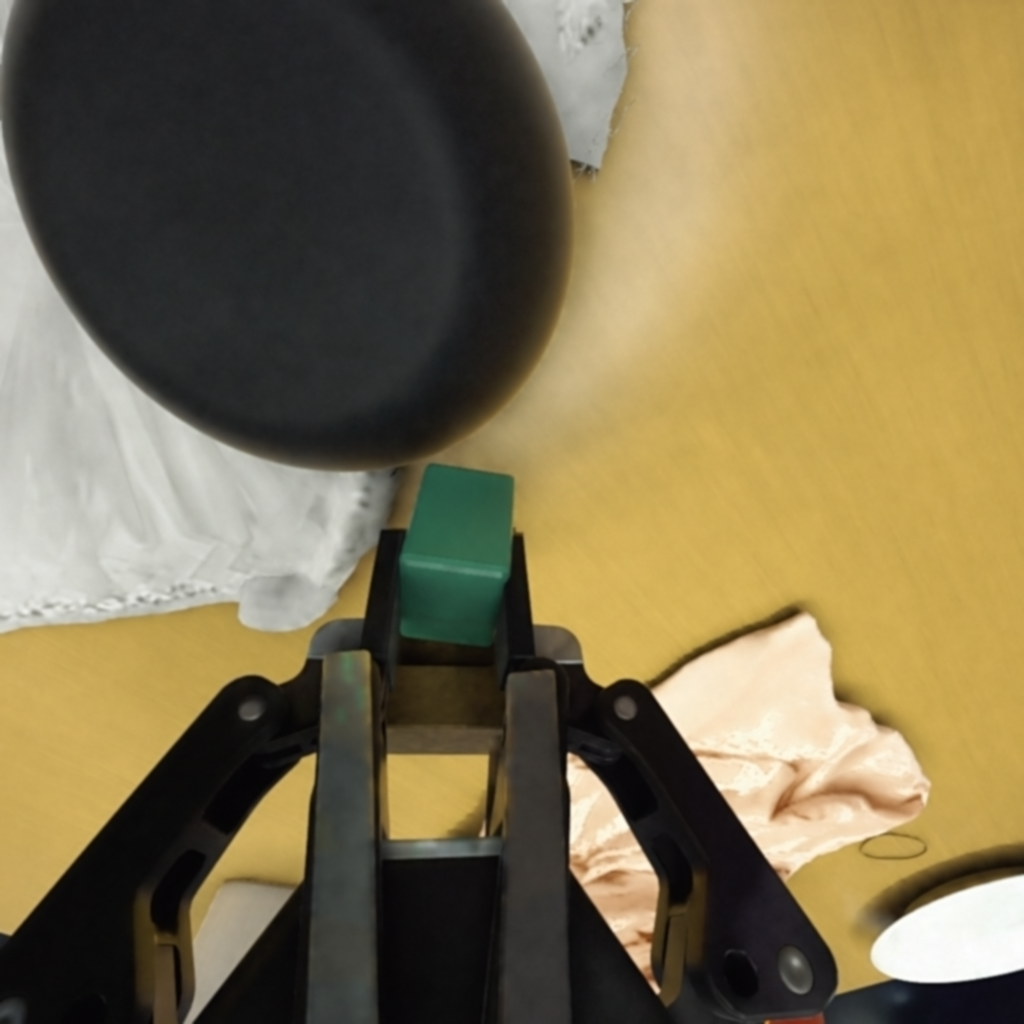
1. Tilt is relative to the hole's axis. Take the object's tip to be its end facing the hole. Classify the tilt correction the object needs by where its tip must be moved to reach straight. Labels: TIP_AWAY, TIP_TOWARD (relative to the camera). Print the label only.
TIP_AWAY

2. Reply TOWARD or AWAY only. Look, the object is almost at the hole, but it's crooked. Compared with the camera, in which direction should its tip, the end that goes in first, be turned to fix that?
AWAY

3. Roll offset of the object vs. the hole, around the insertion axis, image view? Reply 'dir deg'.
cw 4

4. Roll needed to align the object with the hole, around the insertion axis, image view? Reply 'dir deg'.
ccw 4

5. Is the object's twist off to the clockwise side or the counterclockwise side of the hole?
clockwise

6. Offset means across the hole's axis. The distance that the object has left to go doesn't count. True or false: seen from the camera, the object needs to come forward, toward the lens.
True

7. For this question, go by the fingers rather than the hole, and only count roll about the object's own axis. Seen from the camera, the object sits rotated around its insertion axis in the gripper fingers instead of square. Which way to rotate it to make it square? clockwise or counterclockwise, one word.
counterclockwise

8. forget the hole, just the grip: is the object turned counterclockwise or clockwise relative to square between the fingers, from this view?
clockwise

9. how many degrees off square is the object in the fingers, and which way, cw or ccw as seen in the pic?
6° cw

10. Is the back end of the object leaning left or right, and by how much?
Right, 6°

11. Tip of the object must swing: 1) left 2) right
2

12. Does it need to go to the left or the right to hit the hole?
left
